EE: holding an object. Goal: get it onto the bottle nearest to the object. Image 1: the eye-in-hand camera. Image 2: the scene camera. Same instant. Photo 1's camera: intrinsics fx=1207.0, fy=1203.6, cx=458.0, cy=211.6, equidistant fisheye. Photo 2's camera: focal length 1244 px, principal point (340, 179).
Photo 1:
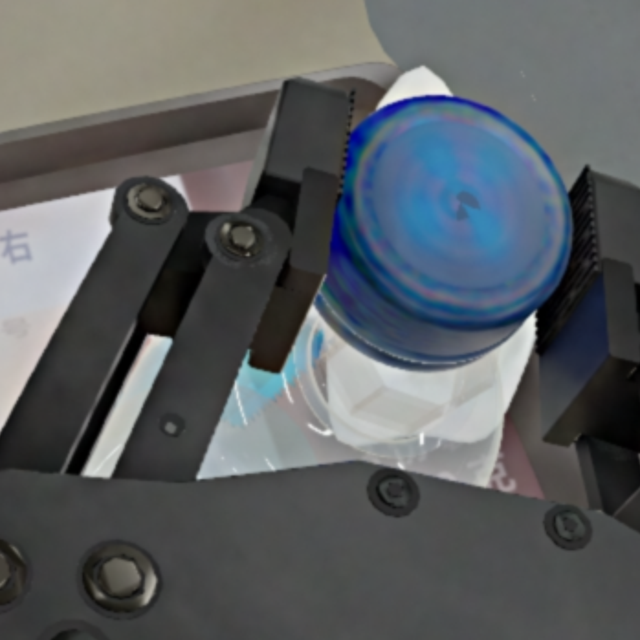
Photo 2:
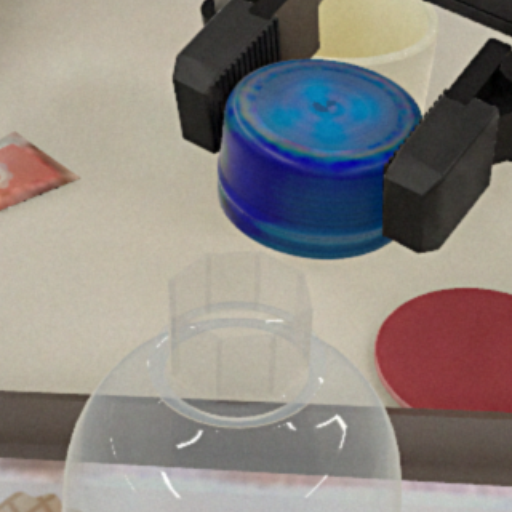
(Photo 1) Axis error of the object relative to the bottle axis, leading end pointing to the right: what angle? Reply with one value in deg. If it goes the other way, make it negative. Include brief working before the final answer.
Leading end at (413, 258)
10 mm back along its center line: (440, 226)
If it were straight, that would be at (445, 229)
The difference has a component of 5.2 px to the left
At about 7.6 px/mm, that's 5.2 / 7.6 = 0.7 mm
Its rear end leans asin(0.7 / 10) = 4° that way, so its leading end points to the right
Final answer: +4

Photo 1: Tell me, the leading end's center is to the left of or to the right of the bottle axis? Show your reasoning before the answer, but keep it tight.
Leading end at (413, 258), bottle at (428, 330)
Gap along the axis ≈ 25.3 mm
Pushed straight on, it lands at (347, 318)
Its miss has a component of 81.9 px to the left
Scale that way ≈ 6.31 px/mm
Offset = 81.9 / 6.31 = 13.0 mm
Final answer: Left

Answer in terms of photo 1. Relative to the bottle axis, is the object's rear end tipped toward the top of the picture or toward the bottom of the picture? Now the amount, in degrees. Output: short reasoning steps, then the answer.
Leading end at (413, 258)
10 mm back along its center line: (440, 226)
If it were straight, that would be at (445, 229)
The difference has a component of 1.8 px toward the top of the picture
At about 7.43 px/mm, that's 1.8 / 7.43 = 0.2 mm
Its rear end leans asin(0.2 / 10) = 1° that way, so its leading end points toward the bottom of the picture
Final answer: 1 degree up
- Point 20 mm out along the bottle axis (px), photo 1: (486, 286)
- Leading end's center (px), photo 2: (315, 196)
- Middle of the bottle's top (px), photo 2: (239, 294)
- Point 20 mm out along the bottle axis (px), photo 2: (241, 201)
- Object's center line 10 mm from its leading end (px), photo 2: (321, 146)
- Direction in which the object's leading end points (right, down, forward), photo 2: [-0.12, 0.79, 0.60]
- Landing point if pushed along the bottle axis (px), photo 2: (306, 317)
